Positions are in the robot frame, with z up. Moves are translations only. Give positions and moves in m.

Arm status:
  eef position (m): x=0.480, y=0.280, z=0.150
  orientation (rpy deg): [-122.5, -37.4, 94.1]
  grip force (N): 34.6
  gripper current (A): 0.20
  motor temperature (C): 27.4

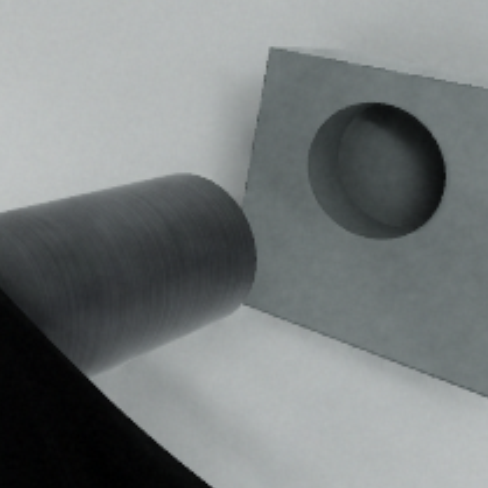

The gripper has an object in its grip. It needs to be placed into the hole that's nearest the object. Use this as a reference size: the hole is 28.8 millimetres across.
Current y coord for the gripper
0.280
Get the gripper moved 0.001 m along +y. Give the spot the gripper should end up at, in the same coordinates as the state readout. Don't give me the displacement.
x=0.480, y=0.281, z=0.150
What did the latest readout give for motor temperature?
27.4 C
